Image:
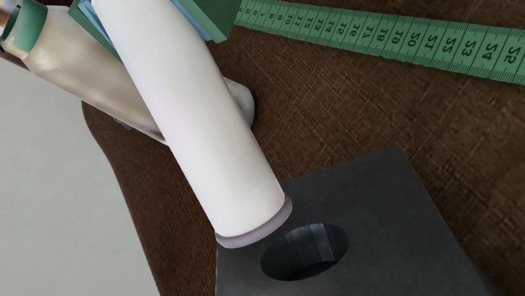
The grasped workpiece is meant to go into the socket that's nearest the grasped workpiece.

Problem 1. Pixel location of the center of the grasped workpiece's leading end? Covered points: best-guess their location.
(255, 222)
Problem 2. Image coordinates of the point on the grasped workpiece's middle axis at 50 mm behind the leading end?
(164, 59)
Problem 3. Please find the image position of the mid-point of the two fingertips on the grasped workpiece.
(148, 23)
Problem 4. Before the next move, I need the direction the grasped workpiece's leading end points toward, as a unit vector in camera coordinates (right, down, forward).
[0.42, 0.83, 0.37]
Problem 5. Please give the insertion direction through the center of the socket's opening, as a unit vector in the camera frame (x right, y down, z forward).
[0.28, 0.85, 0.45]
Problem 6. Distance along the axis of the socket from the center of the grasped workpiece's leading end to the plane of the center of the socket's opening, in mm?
8 mm
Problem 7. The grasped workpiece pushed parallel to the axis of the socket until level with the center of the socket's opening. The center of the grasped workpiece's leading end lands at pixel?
(265, 246)
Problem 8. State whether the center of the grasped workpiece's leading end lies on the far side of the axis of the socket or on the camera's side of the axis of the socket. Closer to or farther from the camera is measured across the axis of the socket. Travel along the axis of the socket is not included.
far side
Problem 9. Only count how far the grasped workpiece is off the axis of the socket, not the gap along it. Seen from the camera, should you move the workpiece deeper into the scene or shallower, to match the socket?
Shallower
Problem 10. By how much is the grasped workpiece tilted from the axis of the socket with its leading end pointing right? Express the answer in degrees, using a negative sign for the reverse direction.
7
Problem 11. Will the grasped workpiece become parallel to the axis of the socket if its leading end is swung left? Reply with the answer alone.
yes
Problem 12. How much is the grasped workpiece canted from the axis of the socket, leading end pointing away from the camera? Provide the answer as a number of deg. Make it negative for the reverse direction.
-5
